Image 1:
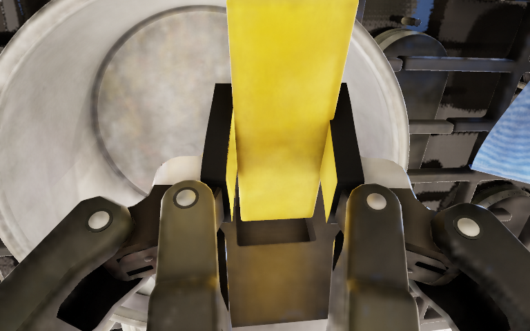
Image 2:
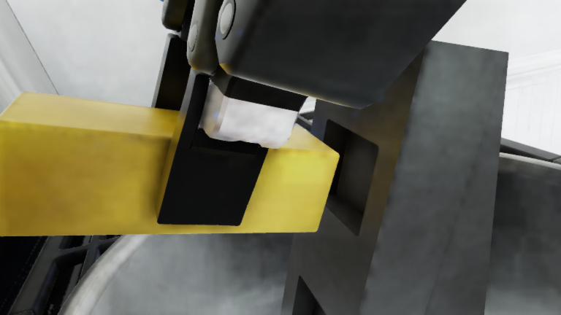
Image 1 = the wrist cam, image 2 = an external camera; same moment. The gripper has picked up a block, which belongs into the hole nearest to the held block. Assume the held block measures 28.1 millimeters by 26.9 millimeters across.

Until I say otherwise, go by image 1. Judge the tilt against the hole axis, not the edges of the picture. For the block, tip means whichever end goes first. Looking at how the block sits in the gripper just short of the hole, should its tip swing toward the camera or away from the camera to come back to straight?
Its tip should swing 6° toward the camera.
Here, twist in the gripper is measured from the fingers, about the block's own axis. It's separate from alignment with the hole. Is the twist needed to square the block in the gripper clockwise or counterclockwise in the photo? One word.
clockwise
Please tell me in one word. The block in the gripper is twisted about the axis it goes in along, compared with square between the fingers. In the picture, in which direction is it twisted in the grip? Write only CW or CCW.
CCW
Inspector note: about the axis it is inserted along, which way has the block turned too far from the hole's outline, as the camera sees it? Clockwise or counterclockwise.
clockwise
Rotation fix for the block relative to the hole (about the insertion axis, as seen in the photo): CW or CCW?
CCW
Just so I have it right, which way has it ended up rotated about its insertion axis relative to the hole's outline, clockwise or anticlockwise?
Clockwise
